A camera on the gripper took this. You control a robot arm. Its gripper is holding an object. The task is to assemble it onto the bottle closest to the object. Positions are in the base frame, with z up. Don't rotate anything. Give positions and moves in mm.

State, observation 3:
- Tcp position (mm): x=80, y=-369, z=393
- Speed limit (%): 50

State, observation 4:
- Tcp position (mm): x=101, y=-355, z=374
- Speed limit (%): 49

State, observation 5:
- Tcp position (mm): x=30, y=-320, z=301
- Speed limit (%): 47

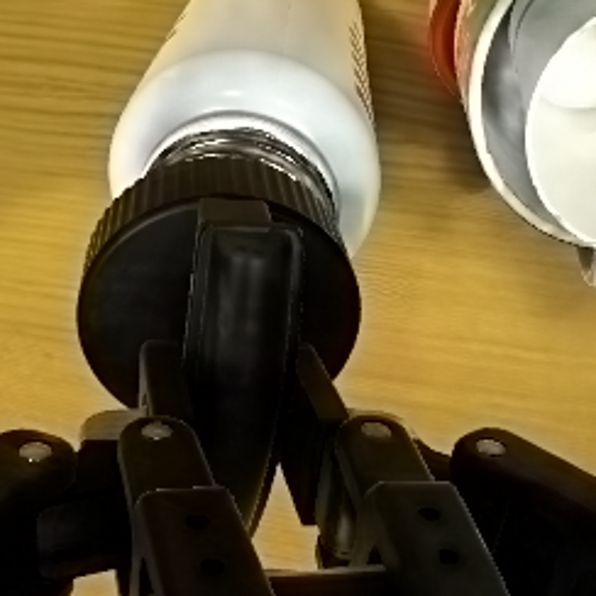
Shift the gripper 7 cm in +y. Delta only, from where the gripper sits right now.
x=0, y=70, z=0
